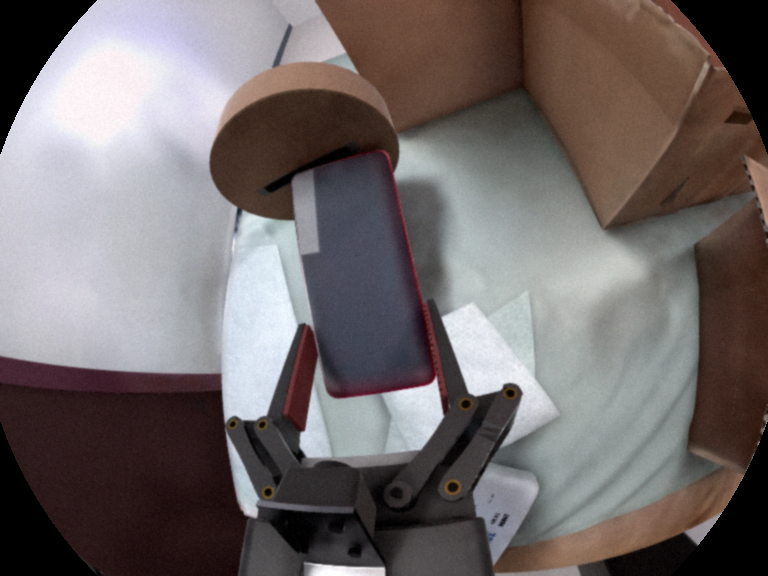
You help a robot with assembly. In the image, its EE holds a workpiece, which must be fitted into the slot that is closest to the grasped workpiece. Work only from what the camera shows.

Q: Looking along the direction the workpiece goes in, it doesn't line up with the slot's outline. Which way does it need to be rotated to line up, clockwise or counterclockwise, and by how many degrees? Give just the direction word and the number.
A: counterclockwise 11

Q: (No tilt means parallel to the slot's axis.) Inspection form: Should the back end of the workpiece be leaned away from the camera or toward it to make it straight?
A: The back end should be leaned 12° toward the camera.

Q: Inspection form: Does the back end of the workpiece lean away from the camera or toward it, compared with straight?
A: The back end leans 12° away from the camera.

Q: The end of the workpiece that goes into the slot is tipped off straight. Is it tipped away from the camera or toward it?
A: toward

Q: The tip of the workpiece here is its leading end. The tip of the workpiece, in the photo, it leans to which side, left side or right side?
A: left

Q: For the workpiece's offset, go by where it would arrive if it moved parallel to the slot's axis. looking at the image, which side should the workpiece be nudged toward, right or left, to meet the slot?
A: left

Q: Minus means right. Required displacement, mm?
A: 25.9 mm

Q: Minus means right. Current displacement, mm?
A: -25.9 mm

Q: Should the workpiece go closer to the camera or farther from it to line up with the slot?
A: Farther

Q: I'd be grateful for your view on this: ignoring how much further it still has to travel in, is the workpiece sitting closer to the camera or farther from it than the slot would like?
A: closer
